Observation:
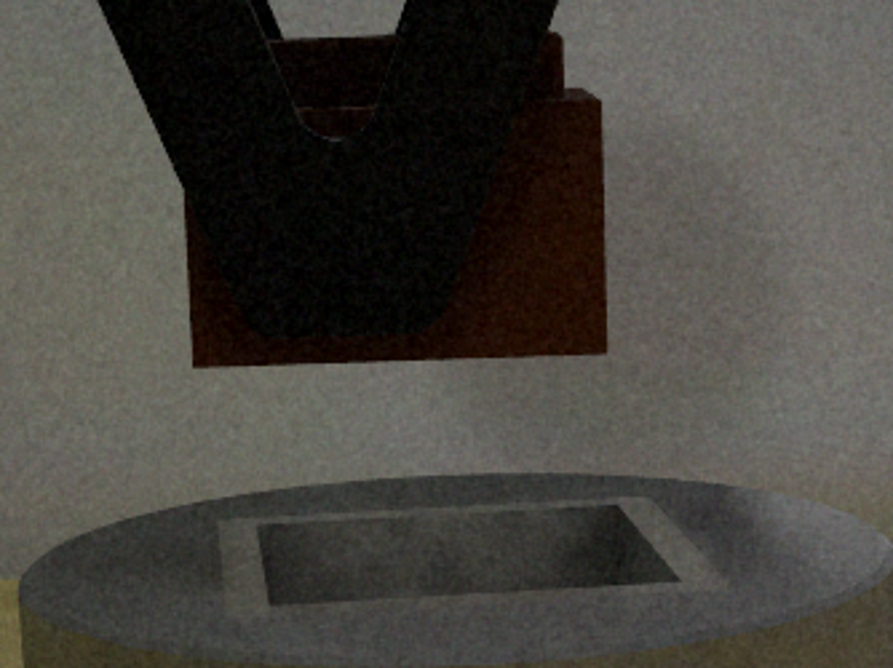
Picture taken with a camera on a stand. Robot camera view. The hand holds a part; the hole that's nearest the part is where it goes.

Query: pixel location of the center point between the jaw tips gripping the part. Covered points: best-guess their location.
x=345, y=311
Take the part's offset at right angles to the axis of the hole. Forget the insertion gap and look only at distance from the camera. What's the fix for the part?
Move it away from the camera.
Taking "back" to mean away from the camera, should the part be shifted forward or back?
back
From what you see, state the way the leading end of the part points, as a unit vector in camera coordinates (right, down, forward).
[0.03, 0.98, 0.20]
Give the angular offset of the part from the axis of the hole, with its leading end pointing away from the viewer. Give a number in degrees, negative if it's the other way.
-1
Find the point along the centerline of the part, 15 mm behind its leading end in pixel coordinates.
x=396, y=152
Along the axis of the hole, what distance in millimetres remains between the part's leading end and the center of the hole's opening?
18.7 mm
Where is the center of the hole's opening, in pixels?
x=456, y=551
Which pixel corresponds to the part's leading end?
x=403, y=336
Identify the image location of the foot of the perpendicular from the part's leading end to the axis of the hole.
x=447, y=331
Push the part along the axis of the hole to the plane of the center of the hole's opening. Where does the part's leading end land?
x=412, y=559
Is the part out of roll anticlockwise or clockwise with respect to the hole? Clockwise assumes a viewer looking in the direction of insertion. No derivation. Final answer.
clockwise
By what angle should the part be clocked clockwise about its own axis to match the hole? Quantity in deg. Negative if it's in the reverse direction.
-6
